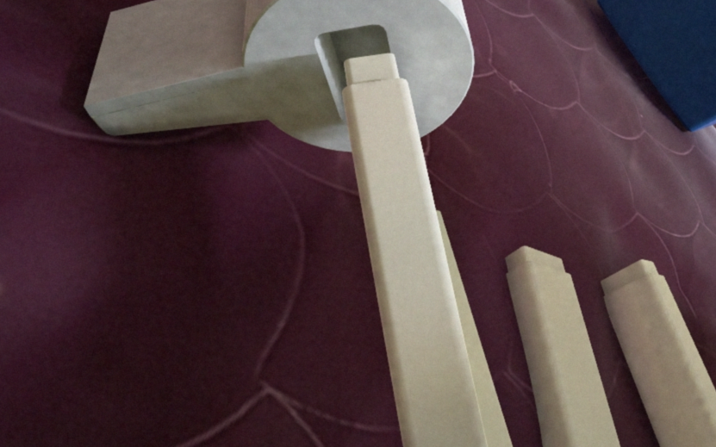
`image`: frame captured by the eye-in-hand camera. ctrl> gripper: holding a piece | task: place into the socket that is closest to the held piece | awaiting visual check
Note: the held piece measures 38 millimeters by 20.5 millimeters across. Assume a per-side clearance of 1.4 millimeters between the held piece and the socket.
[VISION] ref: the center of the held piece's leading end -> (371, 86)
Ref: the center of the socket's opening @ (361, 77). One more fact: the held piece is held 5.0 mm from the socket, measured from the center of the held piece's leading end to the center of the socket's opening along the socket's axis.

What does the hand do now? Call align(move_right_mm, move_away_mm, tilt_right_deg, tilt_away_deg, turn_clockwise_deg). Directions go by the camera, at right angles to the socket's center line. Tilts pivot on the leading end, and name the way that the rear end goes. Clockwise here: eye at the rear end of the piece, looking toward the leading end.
align(-3.2, 0.1, -5, -13, -7)
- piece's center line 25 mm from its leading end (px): (384, 151)
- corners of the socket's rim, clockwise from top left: (311, 35), (384, 22), (403, 113), (342, 123)
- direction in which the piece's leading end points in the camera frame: [-0.20, -0.92, 0.33]
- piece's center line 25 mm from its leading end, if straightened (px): (376, 141)
